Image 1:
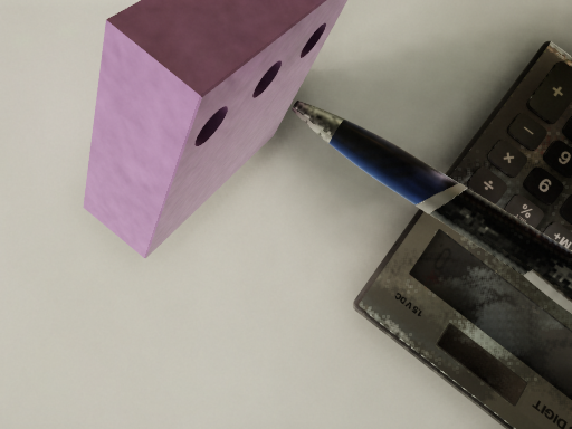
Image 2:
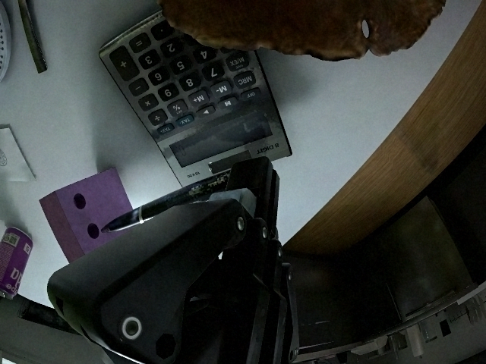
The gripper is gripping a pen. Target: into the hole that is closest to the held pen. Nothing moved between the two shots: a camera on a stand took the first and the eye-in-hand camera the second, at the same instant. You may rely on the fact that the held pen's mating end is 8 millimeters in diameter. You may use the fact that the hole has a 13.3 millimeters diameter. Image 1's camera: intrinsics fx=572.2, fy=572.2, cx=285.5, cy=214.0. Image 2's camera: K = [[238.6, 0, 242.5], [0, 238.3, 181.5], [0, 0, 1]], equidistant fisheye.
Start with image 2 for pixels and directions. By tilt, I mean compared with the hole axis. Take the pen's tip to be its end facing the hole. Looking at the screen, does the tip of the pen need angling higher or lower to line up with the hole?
Higher
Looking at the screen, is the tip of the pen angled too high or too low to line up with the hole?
Too low
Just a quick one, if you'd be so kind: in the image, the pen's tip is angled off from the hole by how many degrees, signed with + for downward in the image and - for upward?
+3°
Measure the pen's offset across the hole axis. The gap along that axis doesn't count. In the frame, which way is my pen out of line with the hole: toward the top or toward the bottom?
bottom
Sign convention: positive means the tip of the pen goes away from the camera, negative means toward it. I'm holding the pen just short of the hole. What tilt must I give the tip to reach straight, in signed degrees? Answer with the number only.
-6
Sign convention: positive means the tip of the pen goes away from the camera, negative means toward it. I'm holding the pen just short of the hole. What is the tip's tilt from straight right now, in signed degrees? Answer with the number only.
6
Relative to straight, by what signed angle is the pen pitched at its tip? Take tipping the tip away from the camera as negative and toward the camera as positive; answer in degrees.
-6°
